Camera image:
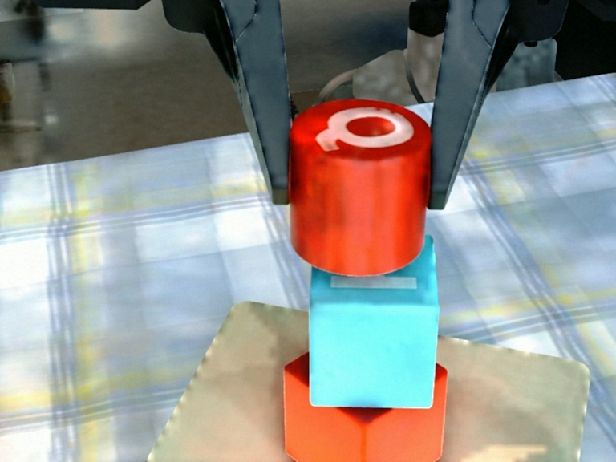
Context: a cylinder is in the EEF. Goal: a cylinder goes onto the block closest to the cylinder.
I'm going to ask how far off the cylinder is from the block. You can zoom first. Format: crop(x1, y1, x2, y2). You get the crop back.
crop(210, 50, 540, 380)
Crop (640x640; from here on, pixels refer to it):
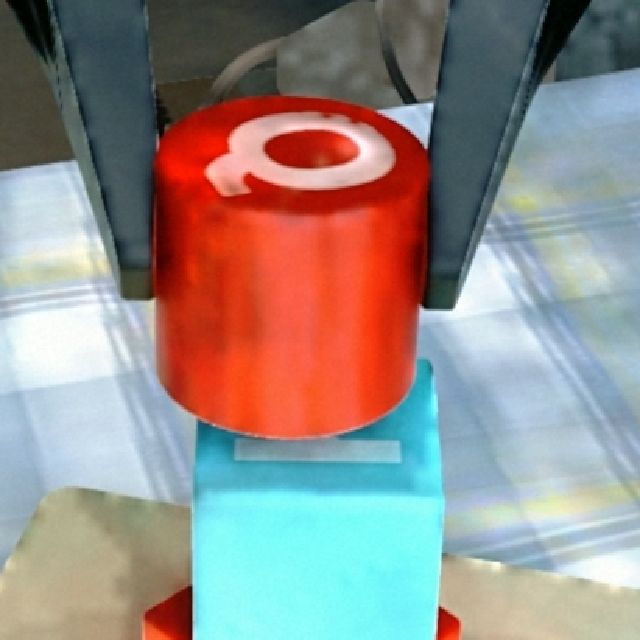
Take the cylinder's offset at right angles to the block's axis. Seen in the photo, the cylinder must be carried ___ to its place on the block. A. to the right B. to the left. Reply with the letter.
A
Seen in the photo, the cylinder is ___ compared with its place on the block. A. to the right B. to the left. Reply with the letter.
B
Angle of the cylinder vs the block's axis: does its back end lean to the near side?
no
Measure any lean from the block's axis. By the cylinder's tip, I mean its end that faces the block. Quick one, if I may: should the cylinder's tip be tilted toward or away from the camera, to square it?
Away
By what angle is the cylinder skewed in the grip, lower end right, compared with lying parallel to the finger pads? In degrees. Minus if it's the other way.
0
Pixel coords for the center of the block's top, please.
(317, 423)
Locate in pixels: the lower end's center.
(284, 369)
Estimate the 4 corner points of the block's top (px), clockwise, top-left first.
(198, 351), (433, 354), (446, 502), (190, 498)
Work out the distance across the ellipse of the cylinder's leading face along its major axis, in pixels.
260
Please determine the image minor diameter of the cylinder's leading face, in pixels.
137
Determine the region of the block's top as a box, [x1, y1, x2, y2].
[190, 351, 446, 502]
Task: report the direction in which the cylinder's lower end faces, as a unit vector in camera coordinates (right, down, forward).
[-0.01, 0.85, 0.52]
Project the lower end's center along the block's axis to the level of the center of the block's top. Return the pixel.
(283, 424)
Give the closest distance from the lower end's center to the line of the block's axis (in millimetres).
4.0
